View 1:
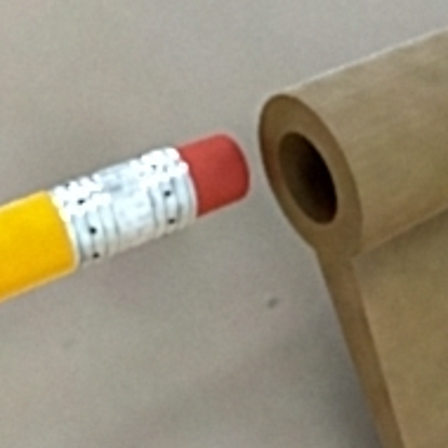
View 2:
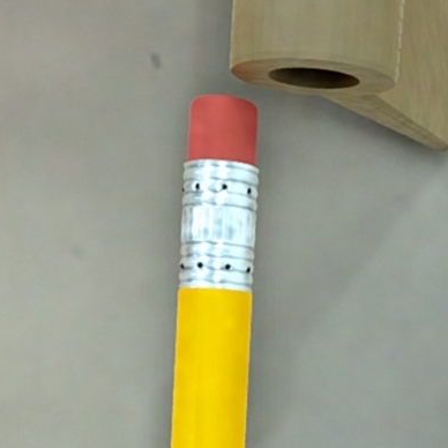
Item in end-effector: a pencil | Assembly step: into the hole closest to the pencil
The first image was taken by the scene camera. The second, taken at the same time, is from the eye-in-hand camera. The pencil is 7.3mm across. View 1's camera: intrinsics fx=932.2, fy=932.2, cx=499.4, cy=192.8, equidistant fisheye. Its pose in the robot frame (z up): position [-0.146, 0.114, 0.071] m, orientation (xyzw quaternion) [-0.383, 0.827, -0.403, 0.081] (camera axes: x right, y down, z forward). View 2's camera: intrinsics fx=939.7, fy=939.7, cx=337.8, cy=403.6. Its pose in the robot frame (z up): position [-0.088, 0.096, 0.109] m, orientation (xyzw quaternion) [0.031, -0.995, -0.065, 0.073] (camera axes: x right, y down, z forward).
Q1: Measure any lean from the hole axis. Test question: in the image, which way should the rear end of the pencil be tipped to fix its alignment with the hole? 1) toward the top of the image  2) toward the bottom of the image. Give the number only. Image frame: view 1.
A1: 2
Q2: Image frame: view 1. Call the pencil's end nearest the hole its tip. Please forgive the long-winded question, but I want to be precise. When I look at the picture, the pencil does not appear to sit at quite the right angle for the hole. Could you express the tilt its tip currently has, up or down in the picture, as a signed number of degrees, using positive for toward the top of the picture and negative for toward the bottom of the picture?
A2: -3.1°
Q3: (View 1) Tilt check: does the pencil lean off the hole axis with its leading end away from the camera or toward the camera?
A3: away
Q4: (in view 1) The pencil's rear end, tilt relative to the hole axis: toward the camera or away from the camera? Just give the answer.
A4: toward
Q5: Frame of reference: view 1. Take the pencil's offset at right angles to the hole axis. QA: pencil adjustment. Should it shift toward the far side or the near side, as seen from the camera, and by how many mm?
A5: Near side, 8 mm
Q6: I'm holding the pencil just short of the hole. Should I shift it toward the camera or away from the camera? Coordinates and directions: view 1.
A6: I should shift it toward the camera.
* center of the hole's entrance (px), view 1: (307, 178)
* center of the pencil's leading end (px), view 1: (233, 165)
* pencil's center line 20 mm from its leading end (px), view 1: (40, 238)
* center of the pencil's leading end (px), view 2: (224, 102)
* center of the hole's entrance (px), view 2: (313, 78)
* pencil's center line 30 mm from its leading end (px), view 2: (209, 408)
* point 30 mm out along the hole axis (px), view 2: (293, 390)
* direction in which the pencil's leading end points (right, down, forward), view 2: [0.05, -1.00, -0.04]
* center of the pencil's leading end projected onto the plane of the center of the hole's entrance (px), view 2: (226, 76)
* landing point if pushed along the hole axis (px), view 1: (255, 155)
